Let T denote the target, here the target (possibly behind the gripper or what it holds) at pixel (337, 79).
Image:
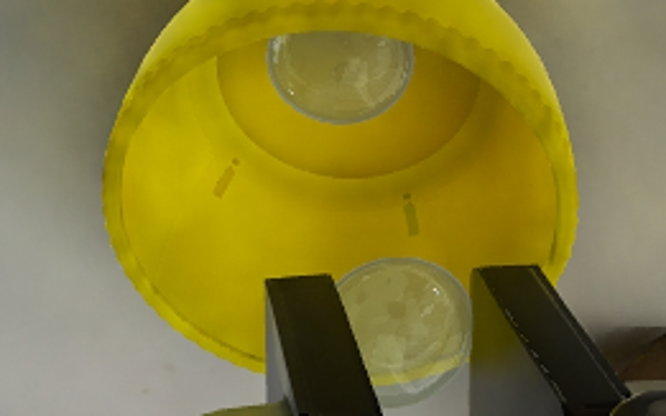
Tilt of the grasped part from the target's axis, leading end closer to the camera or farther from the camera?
farther

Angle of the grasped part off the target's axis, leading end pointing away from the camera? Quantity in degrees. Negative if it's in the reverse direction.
5
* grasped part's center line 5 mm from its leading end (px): (396, 346)

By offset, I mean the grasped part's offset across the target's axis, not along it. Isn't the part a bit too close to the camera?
No

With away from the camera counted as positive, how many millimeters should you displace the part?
-6.6 mm

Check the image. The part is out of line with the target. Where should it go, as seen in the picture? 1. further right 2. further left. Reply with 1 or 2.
2

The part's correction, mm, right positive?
-8.3 mm
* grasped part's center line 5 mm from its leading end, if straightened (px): (387, 349)
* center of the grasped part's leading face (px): (388, 320)
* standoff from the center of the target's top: 39.7 mm
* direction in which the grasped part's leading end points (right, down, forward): [-0.08, -0.56, 0.82]

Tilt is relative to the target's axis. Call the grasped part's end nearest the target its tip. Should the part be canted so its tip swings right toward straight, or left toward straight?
Right

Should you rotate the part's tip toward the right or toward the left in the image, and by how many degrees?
Toward the right, 12°
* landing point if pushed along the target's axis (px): (397, 124)
